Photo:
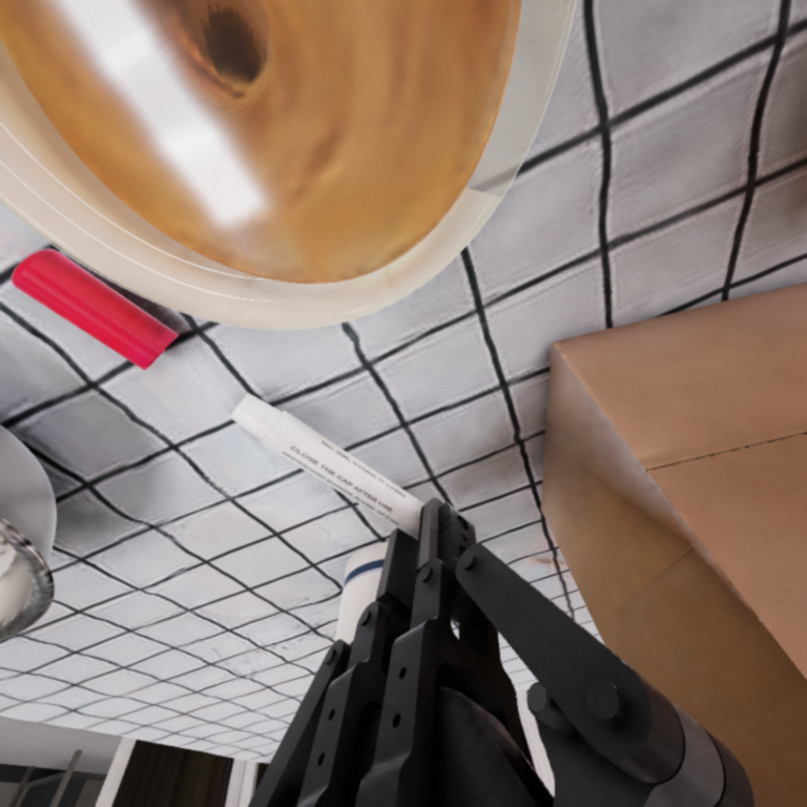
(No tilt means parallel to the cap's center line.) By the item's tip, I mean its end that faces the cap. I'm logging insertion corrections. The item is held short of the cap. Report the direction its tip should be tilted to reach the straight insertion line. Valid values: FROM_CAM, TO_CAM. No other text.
TO_CAM

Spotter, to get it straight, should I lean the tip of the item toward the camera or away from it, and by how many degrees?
Toward the camera, 14°
